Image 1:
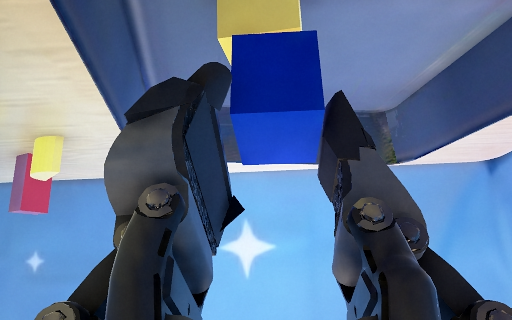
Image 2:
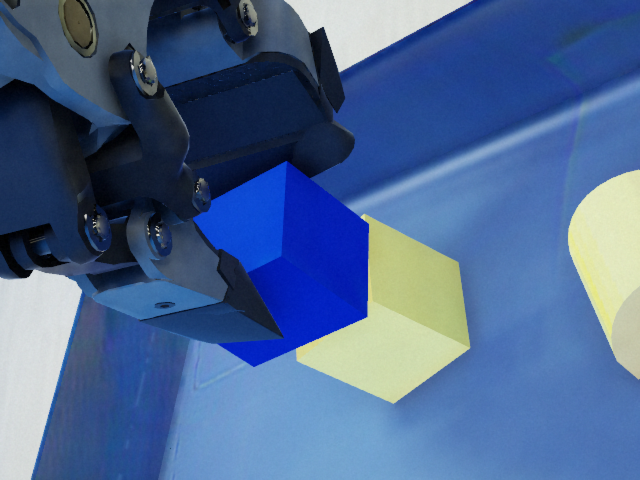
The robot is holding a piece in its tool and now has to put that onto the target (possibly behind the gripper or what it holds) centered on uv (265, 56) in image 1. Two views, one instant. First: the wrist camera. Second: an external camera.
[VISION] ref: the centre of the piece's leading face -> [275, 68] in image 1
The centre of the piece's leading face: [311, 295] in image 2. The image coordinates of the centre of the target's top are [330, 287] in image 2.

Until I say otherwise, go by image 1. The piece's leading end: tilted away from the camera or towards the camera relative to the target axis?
away
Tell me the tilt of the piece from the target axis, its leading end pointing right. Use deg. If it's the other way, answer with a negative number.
1
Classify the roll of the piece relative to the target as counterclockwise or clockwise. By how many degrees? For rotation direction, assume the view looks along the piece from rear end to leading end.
7° clockwise
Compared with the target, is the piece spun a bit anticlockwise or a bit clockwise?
clockwise
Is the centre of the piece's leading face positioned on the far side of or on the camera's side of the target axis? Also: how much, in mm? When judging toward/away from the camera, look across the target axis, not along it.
2 mm to the far side
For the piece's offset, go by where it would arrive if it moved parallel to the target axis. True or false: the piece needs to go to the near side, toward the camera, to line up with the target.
True
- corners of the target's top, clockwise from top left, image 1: [217, 38], [301, 27], [305, 70], [236, 78]
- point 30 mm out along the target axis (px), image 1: [268, 134]
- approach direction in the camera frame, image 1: [-0.03, -0.96, 0.27]
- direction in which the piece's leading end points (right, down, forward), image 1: [-0.01, -0.90, 0.43]
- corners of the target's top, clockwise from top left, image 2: [291, 274], [364, 213], [372, 301], [295, 361]
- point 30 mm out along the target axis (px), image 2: [231, 238]
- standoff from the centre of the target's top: 4 mm
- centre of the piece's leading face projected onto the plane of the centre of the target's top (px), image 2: [324, 302]
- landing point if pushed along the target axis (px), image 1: [274, 58]
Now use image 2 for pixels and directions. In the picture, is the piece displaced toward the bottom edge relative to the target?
Yes
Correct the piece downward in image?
No
